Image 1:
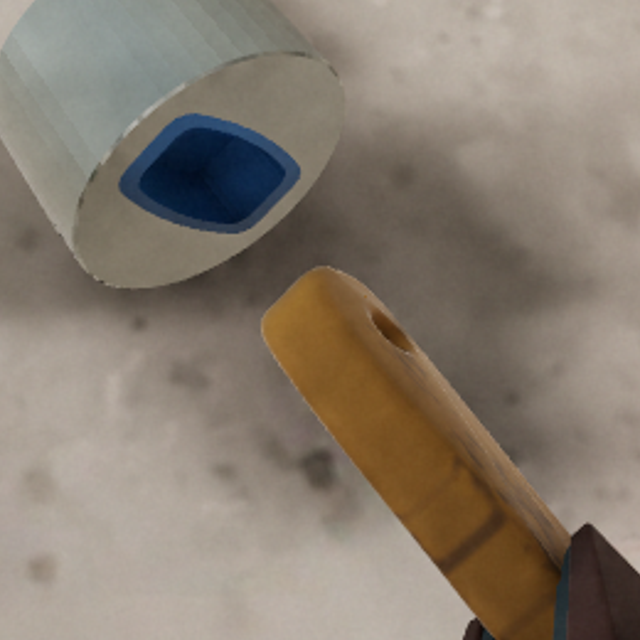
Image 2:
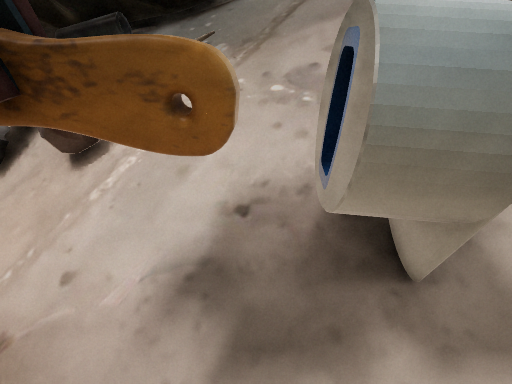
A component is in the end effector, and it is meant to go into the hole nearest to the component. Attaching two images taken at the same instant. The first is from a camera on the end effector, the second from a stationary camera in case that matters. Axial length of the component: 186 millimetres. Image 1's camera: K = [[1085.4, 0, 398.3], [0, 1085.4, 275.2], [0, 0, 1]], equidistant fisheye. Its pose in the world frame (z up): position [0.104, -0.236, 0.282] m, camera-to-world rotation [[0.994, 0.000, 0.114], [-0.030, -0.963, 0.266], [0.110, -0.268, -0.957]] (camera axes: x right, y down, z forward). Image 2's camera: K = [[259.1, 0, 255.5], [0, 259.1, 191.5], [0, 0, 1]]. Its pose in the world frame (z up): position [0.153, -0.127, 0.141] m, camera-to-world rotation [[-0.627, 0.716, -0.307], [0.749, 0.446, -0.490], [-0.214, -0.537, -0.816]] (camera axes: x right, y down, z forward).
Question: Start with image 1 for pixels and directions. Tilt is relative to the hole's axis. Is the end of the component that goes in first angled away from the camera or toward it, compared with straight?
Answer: away
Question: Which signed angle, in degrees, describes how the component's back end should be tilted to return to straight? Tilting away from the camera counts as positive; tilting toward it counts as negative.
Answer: +3°
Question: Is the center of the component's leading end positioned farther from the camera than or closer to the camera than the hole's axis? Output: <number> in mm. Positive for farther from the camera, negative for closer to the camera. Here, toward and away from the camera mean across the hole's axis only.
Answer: -0.2
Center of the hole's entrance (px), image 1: x=216, y=179
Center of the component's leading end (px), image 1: x=306, y=295
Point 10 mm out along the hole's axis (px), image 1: x=243, y=213
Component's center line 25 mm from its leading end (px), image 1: x=384, y=395
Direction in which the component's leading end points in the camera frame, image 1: [-0.58, -0.70, 0.42]
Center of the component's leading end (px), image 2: x=237, y=107
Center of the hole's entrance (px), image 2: x=334, y=115
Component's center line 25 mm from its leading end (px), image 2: x=162, y=98
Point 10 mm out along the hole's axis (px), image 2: x=303, y=113
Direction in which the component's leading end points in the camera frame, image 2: [0.99, 0.12, -0.01]
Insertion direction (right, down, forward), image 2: [1.00, 0.09, -0.04]
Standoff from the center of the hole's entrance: 32.1 mm
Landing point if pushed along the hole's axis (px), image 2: x=334, y=114
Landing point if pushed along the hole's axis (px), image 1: x=216, y=178
